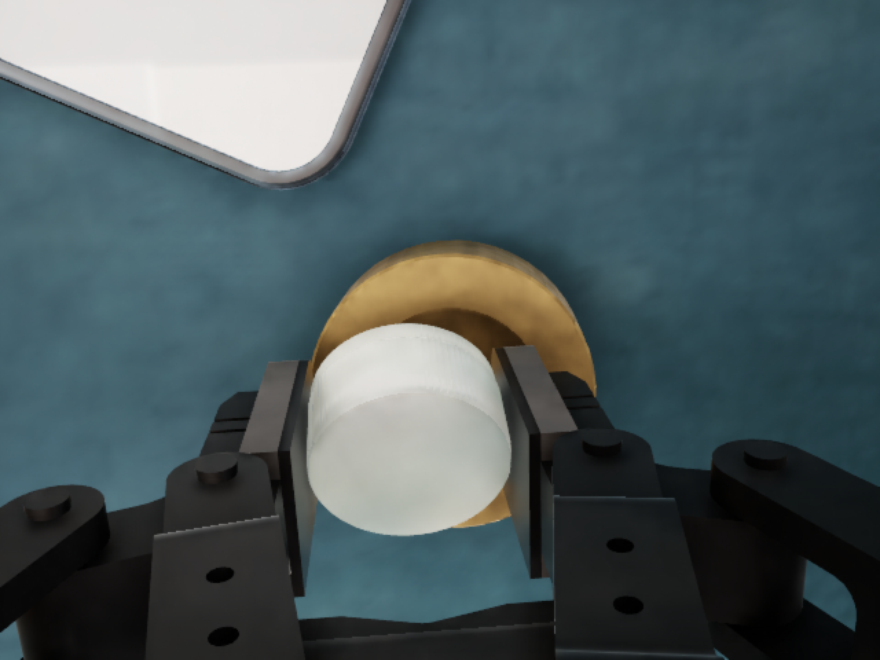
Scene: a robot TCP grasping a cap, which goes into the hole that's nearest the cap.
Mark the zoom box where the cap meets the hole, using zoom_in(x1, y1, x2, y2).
zoom_in(210, 140, 660, 590)
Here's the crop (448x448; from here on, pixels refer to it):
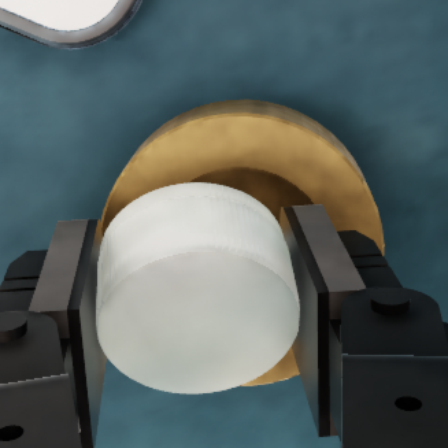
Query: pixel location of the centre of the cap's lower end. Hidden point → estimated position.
[192, 255]
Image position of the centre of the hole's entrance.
[240, 255]
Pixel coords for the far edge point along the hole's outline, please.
[226, 338]
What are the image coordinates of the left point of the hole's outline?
[150, 241]
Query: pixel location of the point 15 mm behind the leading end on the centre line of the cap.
[198, 321]
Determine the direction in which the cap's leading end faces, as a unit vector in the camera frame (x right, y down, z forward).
[-0.09, -0.61, 0.79]
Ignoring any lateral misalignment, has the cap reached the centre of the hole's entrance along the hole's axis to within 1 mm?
no
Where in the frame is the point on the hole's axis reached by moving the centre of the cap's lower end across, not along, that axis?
[238, 280]
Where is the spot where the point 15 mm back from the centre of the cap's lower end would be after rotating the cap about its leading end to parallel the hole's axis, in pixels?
[185, 287]
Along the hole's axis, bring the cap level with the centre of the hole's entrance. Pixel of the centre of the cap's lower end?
[198, 232]
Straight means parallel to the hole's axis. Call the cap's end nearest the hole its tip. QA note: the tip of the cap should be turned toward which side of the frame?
Right
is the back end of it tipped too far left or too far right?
right
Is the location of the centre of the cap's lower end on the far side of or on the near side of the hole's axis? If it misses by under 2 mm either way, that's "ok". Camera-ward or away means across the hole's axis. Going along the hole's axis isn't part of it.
near side
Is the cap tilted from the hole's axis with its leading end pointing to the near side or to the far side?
near side
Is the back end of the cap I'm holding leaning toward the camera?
No.
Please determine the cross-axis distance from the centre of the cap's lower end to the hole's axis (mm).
8.6 mm
